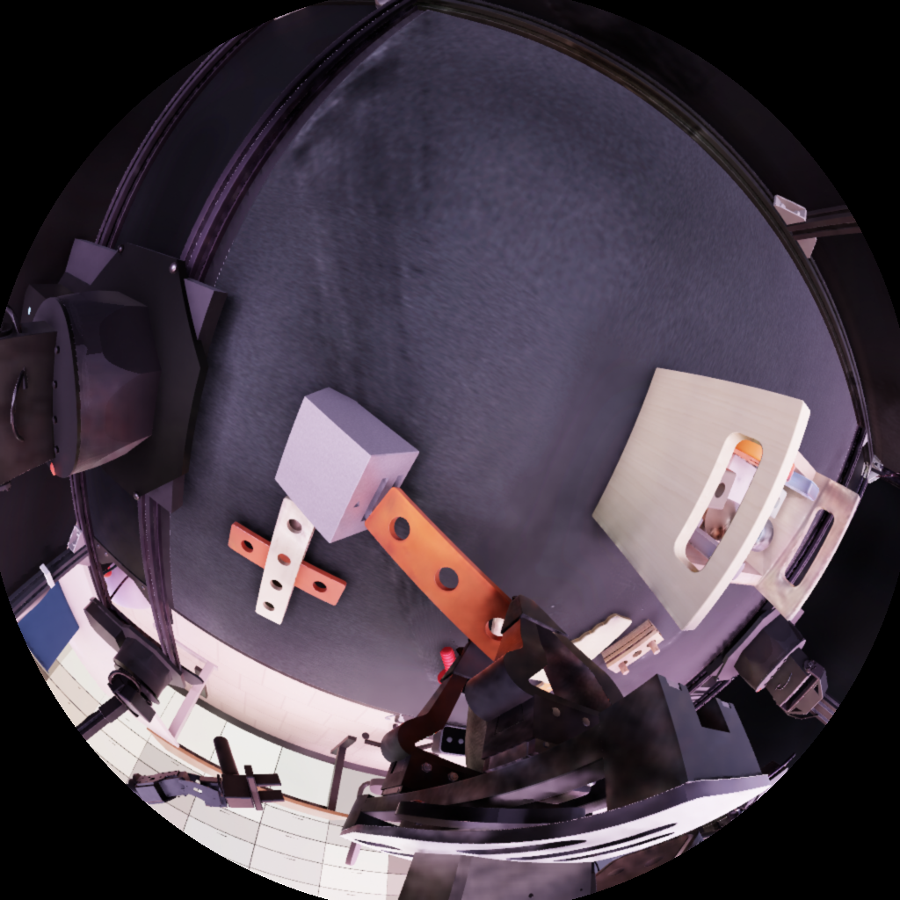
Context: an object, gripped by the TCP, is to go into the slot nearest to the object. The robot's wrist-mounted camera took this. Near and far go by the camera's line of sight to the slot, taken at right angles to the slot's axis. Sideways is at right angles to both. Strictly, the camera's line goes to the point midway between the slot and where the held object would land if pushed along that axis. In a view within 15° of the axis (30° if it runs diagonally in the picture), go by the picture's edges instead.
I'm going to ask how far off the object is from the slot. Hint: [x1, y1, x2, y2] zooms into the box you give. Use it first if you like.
[310, 410, 570, 670]
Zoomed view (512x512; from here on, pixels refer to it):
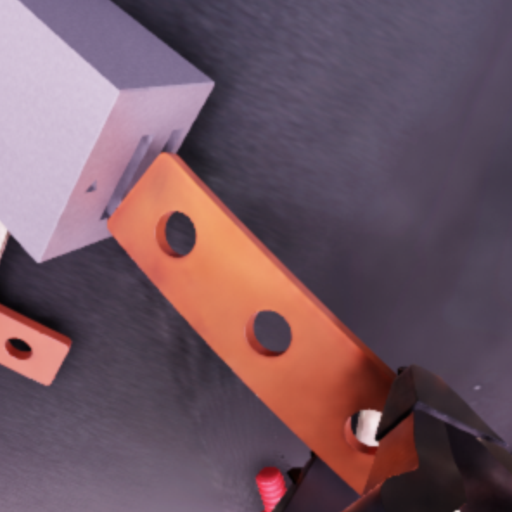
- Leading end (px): x=137, y=187
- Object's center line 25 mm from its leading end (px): x=195, y=252
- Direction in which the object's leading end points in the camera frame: [-0.69, -0.63, 0.36]
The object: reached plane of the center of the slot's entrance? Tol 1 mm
No
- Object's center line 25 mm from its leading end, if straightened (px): x=202, y=245
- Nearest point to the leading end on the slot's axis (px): x=137, y=188
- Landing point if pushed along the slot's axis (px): x=126, y=177
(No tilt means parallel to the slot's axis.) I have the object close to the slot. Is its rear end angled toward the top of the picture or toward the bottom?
Bottom
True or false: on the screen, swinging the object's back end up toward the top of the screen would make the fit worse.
False
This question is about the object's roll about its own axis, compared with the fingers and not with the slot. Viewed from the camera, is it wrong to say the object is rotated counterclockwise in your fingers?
Yes
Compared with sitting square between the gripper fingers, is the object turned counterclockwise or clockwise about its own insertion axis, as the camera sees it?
Clockwise
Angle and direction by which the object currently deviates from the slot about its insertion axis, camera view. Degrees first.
9° clockwise
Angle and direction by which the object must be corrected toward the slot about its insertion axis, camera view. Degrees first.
9° counterclockwise
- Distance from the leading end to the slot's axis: 0 mm
